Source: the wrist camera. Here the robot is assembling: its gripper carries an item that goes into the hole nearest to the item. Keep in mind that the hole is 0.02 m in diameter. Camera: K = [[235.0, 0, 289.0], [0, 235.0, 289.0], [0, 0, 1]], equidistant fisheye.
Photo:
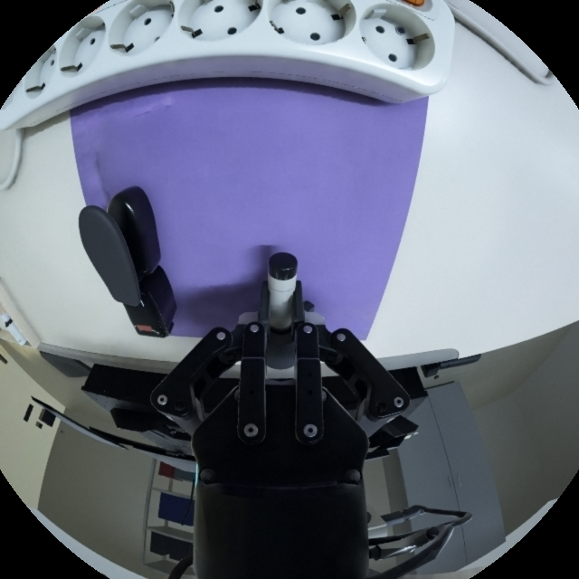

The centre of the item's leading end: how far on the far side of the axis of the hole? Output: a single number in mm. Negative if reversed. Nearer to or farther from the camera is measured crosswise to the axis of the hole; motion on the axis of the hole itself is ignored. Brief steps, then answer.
Leading end at (280, 321), hole at (281, 324)
Gap along the axis ≈ 0.9 mm
Pushed straight in, it lands at (280, 322)
Its miss has a component of 2.1 px further from the camera
Scale that way ≈ 0.94 px/mm
Offset = 2.1 / 0.94 = 2.2 mm
Final answer: +2.2

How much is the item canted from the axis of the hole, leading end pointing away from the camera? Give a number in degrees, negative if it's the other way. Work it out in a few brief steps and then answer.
Leading end at (280, 321)
50 mm back along its center line: (282, 272)
If it were straight, that would be at (281, 268)
The difference has a component of 3.7 px nearer to the camera
At about 0.88 px/mm, that's 3.7 / 0.88 = 4.2 mm
Its rear end leans asin(4.2 / 50) = 5° that way, so its leading end points further from the camera
Final answer: +5

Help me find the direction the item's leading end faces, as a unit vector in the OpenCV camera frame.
[-0.06, 0.72, 0.69]

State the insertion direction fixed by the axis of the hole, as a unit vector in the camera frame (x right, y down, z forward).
[-0.05, 0.78, 0.63]

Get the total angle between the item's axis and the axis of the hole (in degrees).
5°
